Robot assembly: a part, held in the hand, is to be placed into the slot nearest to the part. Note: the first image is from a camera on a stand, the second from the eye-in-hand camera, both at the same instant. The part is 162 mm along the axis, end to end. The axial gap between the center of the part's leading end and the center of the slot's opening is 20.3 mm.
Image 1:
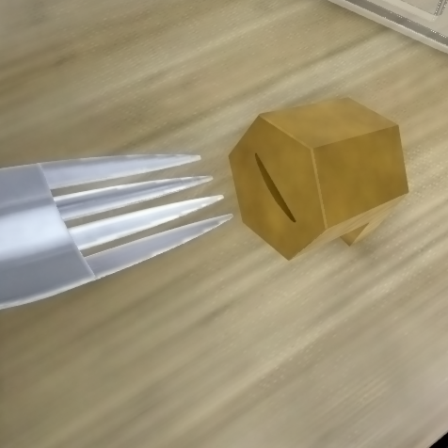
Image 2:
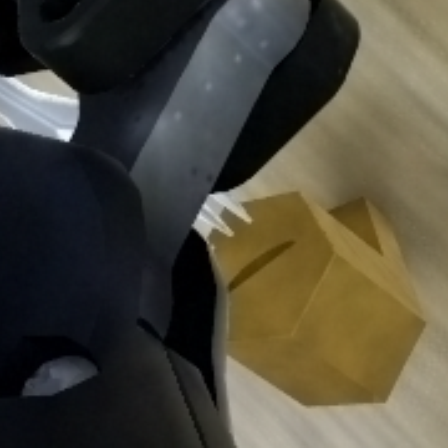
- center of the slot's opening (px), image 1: [273, 189]
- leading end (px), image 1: [217, 186]
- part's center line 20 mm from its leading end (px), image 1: [141, 205]
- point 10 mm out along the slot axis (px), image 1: [244, 198]
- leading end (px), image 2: [223, 243]
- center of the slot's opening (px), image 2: [255, 265]
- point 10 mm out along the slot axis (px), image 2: [230, 247]
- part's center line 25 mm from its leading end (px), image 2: [156, 196]
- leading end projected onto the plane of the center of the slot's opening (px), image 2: [276, 282]
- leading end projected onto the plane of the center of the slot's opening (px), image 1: [280, 167]

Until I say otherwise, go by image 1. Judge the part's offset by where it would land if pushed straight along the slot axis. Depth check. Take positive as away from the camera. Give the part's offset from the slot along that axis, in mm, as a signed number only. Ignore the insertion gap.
-6

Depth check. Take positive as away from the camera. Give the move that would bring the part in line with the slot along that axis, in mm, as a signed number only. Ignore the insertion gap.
+6

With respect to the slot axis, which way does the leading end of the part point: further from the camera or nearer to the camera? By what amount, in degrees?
3 degrees further

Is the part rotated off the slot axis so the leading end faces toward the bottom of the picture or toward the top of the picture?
down

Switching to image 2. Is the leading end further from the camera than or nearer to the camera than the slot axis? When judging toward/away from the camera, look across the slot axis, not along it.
nearer
